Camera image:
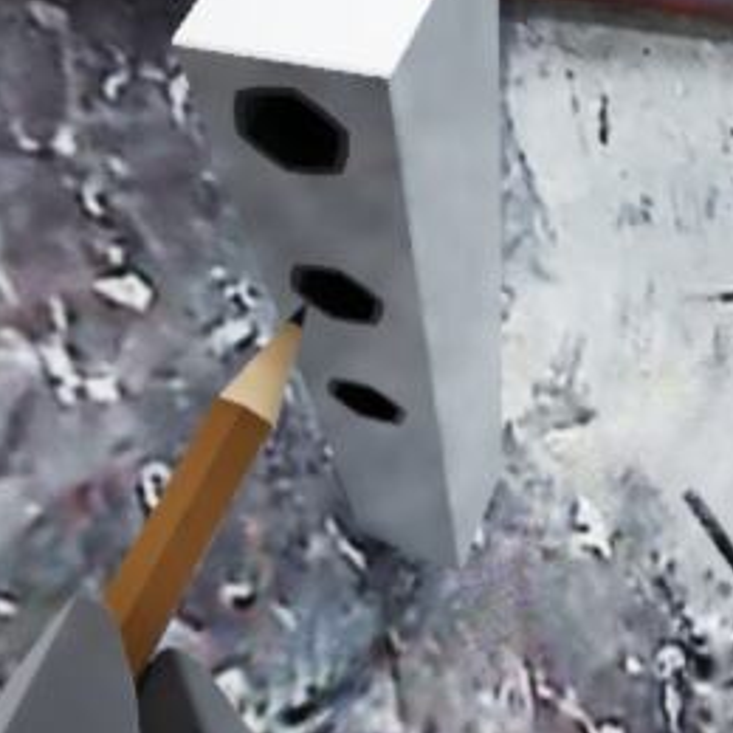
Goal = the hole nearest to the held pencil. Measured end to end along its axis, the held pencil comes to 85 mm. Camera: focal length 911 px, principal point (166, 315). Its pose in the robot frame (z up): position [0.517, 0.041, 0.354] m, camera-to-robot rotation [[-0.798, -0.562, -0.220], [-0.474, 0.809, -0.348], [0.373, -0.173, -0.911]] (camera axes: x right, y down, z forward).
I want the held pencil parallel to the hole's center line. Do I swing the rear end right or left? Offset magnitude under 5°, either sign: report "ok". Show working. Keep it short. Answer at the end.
Leading end at (310, 295)
30 mm back along its center line: (174, 542)
If it were straight, that would be at (181, 543)
The difference has a component of 6.8 px left
At about 10.2 px/mm, that's 6.8 / 10.2 = 0.7 mm
Its rear end leans asin(0.7 / 30) = 1° that way, so its leading end points right
=> ok
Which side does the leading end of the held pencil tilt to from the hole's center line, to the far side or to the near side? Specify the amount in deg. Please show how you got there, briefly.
Leading end at (310, 295)
30 mm back along its center line: (174, 542)
If it were straight, that would be at (181, 543)
The difference has a component of 4.5 px to the far side
At about 1.54 px/mm, that's 4.5 / 1.54 = 2.9 mm
Its rear end leans asin(2.9 / 30) = 6° that way, so its leading end points to the near side
=> near side, 6°
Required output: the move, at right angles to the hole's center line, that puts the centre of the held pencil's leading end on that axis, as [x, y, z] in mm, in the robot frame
[-5.9, 0.0, -7.8]
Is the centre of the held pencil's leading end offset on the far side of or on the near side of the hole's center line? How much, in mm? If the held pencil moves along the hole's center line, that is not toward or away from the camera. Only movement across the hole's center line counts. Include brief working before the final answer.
Leading end at (310, 295), hole at (335, 295)
Gap along the axis ≈ 6.1 mm
Pushed straight in, it lands at (333, 251)
Its miss has a component of 38.3 px to the near side
Scale that way ≈ 4.04 px/mm
Offset = 38.3 / 4.04 = 9.5 mm
=> near side, 9.5 mm
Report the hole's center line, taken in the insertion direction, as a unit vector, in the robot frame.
[0.00, -1.00, 0.00]
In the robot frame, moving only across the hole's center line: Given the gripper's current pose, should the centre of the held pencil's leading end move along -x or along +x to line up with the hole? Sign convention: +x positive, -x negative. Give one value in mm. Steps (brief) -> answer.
Move right ≈ 2.5 mm, along [-0.93, 0.00, 0.38]
Move to the far side ≈ 9.5 mm, along [-0.38, 0.00, -0.93]
x: 2.5 × -0.93 + 9.5 × -0.38 = -5.9 mm
=> -5.9
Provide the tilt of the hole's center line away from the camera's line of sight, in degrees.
64°
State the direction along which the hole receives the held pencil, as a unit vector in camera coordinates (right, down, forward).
[0.47, -0.81, 0.35]
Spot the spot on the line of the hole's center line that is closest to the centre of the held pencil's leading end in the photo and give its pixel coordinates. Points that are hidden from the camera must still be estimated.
(314, 337)
